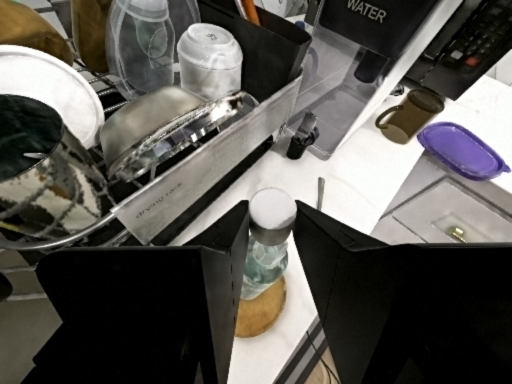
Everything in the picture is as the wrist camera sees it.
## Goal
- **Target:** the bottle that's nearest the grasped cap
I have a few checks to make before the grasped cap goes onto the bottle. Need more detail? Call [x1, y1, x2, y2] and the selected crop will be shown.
[210, 170, 310, 270]
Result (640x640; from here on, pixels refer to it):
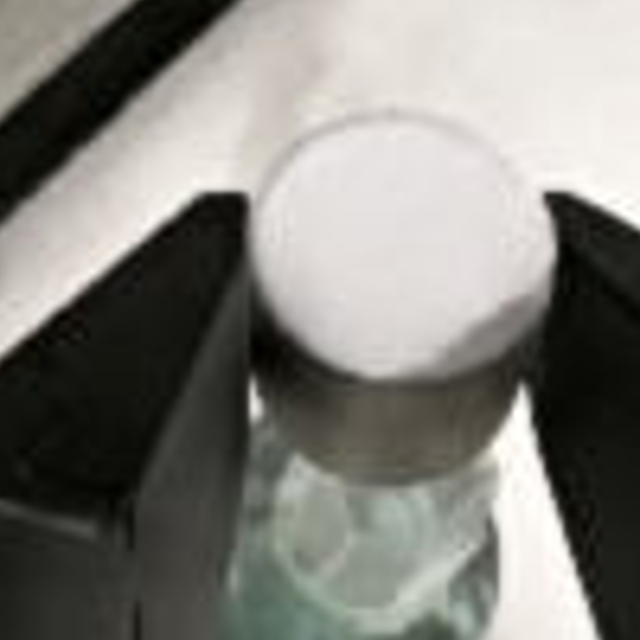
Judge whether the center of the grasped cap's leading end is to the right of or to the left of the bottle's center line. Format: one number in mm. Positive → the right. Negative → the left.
-6
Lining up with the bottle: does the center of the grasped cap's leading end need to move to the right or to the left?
Right
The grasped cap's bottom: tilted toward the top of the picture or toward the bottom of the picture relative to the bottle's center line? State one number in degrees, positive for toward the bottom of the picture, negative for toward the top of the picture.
0
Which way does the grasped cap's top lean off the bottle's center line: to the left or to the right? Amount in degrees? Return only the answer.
Left, 9°
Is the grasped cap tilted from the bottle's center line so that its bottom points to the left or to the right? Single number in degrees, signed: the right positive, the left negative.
9
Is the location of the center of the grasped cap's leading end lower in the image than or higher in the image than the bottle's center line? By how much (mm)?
Higher, 4 mm
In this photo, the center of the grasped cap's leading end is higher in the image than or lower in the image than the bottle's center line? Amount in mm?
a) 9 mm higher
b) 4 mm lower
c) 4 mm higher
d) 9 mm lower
c
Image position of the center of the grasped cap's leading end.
(384, 355)
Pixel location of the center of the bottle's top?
(410, 471)
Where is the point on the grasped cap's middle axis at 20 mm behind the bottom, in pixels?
(400, 243)
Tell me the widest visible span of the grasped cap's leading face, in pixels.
272 px
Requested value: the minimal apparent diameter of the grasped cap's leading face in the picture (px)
249 px
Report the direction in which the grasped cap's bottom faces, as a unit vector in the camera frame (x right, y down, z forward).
[0.00, 0.54, 0.84]
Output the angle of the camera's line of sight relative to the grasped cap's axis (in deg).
24°
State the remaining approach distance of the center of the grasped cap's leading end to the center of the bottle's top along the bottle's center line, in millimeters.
17 mm
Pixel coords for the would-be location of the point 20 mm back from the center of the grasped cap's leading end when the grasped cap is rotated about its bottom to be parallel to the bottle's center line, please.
(445, 245)
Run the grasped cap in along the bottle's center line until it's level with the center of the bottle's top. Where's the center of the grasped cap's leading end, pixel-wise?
(346, 425)
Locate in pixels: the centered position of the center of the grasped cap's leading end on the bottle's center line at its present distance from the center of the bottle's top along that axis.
(457, 407)
